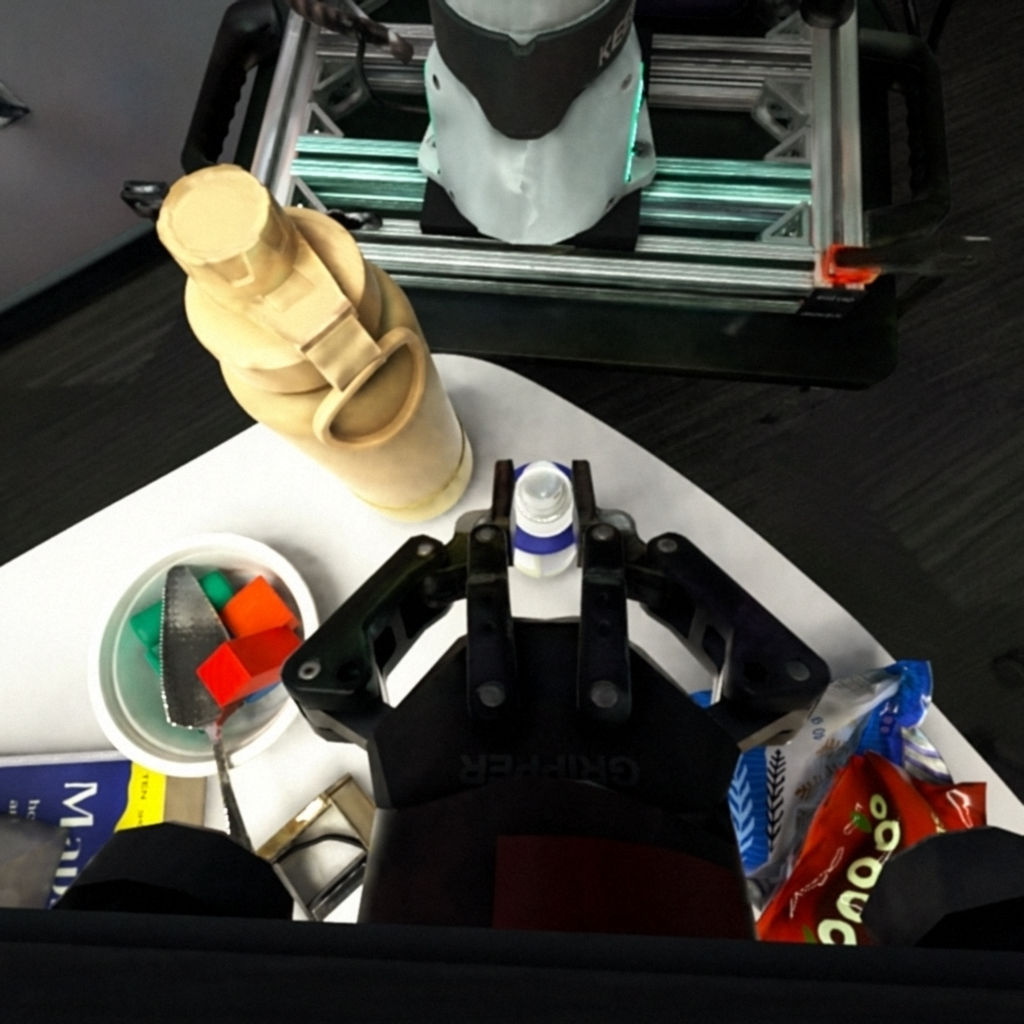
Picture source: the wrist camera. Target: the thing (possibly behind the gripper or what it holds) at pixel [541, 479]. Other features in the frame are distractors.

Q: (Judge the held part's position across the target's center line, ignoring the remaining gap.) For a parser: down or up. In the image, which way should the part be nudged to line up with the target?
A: up
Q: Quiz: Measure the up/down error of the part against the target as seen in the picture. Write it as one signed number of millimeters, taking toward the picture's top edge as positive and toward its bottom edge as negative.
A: -11.6 mm
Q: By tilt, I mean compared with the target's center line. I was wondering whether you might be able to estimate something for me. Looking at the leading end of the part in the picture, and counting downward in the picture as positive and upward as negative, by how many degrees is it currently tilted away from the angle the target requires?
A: -7°
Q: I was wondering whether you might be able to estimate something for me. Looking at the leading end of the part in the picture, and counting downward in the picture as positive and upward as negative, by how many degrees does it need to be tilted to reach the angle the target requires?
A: +7°
